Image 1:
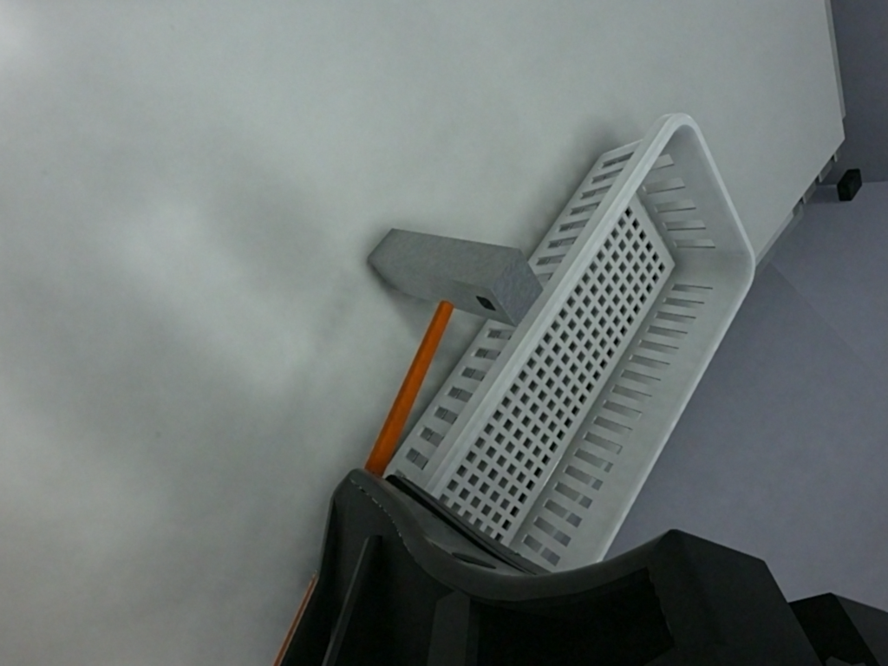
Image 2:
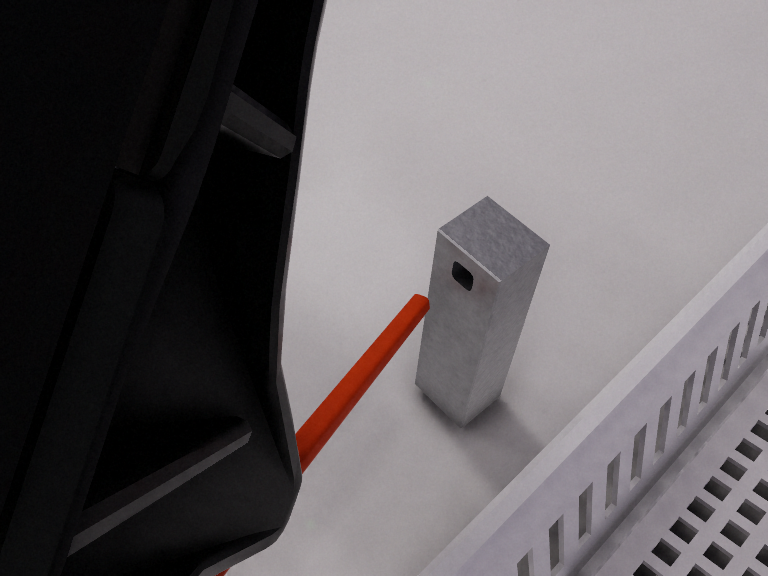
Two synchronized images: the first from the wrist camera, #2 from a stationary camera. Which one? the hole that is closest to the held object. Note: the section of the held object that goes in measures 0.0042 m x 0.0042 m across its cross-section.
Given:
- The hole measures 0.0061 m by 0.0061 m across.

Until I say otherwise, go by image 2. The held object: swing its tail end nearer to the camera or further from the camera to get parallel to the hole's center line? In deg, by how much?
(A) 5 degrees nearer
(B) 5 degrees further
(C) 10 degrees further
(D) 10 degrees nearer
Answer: C
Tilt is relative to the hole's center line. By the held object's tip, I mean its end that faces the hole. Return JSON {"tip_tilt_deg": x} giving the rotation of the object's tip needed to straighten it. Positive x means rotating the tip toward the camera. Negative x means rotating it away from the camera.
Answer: {"tip_tilt_deg": 10}
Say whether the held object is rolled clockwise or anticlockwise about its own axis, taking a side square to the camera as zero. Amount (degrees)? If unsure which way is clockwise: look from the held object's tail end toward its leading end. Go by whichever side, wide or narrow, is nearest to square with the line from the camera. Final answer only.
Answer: anticlockwise, 30 degrees
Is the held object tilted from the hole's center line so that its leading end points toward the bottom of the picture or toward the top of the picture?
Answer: up
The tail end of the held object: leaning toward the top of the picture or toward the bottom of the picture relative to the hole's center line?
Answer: down
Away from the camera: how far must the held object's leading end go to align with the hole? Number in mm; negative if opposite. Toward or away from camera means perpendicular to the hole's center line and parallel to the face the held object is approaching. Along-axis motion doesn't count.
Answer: -9.8
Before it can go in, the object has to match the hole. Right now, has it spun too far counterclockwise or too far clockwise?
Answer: counterclockwise
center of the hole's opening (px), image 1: (485, 303)
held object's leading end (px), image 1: (447, 302)
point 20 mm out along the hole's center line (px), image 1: (447, 354)
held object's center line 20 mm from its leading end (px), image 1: (421, 362)
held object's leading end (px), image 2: (422, 300)
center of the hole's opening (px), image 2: (462, 276)
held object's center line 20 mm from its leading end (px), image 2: (373, 361)
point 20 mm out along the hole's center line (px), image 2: (393, 326)
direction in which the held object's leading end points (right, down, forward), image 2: [0.54, -0.62, 0.57]
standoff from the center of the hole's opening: 6.1 mm
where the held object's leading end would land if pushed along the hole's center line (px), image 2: (442, 286)
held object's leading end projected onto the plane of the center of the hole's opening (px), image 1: (459, 287)
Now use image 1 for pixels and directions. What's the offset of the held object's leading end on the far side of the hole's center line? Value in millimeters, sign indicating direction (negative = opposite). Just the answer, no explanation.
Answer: 3.3
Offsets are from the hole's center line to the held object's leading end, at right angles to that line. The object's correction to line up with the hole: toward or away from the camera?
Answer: Toward
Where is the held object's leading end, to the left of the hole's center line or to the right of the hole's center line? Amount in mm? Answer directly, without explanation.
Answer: left, 9.3 mm
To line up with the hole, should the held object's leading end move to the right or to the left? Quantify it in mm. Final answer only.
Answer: right, 9.3 mm
